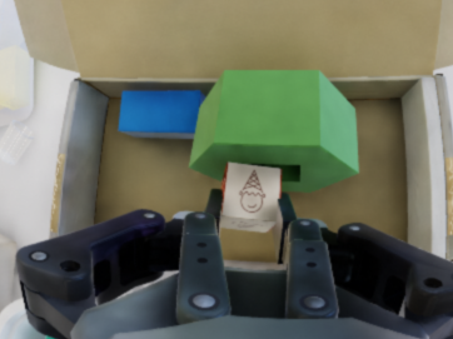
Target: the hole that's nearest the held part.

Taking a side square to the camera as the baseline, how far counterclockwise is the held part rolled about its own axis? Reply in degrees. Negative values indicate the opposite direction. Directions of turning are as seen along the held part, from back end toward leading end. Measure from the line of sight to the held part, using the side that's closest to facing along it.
-7
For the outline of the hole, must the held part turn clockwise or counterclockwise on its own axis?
counterclockwise
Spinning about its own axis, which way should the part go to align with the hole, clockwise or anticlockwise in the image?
It should go anticlockwise.
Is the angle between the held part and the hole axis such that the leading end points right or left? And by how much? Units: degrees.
left, 1°
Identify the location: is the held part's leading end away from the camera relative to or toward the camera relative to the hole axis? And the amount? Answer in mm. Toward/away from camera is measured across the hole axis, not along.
Unclear from this view: probably between 9.0 mm toward and 1.0 mm away. A closer look or another angle would help.
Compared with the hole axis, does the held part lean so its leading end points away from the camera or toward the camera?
away
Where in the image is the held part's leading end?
(250, 174)
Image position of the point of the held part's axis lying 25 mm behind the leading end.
(246, 220)
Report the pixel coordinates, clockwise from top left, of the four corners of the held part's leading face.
(226, 161), (282, 168), (270, 185), (222, 180)
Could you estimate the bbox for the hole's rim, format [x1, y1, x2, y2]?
[239, 162, 300, 181]
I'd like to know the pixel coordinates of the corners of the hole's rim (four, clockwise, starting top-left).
(239, 162), (300, 164), (299, 181), (247, 180)
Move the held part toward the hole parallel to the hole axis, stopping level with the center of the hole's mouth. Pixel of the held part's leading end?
(250, 170)
